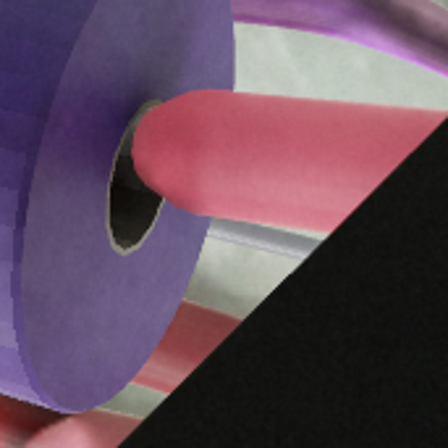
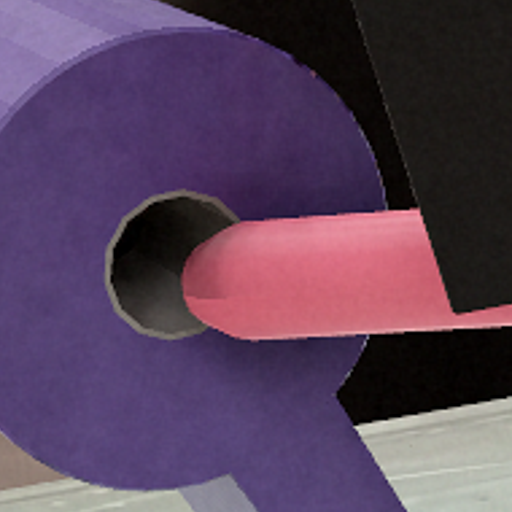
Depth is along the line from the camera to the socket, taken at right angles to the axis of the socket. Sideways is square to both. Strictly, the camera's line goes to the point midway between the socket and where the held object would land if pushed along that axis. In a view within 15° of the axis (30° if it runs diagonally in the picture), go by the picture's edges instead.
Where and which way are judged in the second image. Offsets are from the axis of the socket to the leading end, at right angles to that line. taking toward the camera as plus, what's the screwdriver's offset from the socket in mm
-2.9 mm
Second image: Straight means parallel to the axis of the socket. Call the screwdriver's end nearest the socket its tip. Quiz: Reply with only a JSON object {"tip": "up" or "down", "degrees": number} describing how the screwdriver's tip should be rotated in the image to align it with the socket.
{"tip": "up", "degrees": 22}
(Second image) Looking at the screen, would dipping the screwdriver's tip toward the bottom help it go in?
No
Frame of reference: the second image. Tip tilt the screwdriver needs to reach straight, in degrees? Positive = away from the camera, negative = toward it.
+10°
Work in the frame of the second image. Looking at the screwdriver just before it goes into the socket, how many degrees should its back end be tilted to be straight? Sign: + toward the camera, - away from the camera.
+10°
